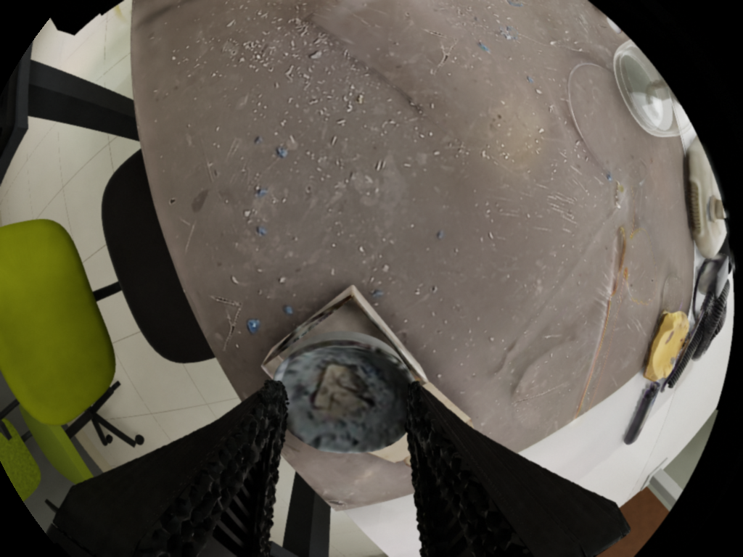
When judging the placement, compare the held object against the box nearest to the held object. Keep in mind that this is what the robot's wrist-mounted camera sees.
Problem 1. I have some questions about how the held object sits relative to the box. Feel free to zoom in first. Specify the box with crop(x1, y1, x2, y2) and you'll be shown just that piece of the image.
crop(160, 150, 490, 480)
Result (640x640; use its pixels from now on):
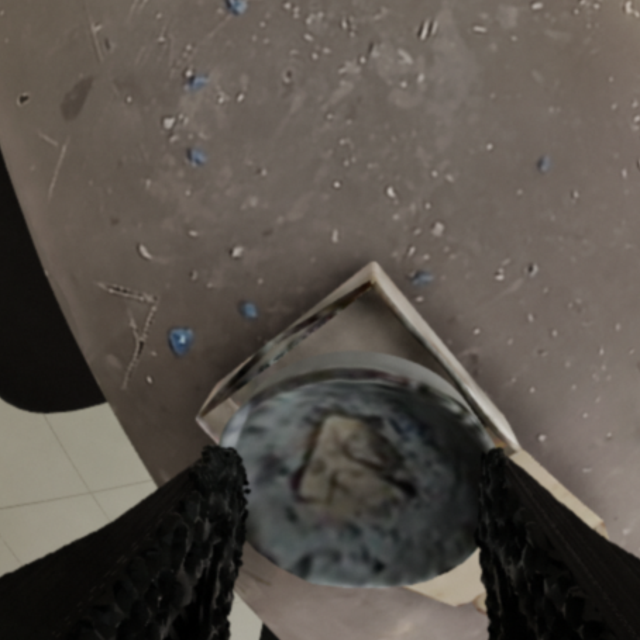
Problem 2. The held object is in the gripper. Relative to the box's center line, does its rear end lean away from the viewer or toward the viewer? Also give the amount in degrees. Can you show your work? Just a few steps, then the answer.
Leading end at [358, 459]
10 mm back along its center line: [357, 488]
If it were straight, that would be at [357, 489]
The difference has a component of 1.0 px toward the viewer
At about 4.23 px/mm, that's 1.0 / 4.23 = 0.2 mm
Its rear end leans asin(0.2 / 10) = 1° that way, so its leading end points away from the viewer
=> 1° toward
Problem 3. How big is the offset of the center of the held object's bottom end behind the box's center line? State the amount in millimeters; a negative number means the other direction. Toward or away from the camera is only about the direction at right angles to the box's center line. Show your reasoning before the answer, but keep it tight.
Leading end at [358, 459], box at [359, 442]
Gap along the axis ≈ 11.2 mm
Pushed straight in, it lands at [359, 430]
Its miss has a component of 11.9 px toward the viewer
Scale that way ≈ 3.84 px/mm
Offset = 11.9 / 3.84 = 3.1 mm
=> -3.1
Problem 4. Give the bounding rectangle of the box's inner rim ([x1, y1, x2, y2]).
[198, 285, 517, 557]
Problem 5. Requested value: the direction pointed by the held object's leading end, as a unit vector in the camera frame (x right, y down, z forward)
[-0.05, -0.20, 0.98]
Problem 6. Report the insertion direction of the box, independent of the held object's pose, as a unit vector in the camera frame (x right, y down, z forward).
[-0.06, -0.22, 0.97]
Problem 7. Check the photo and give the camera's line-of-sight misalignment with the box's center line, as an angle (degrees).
33
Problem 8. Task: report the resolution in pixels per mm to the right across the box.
4.6
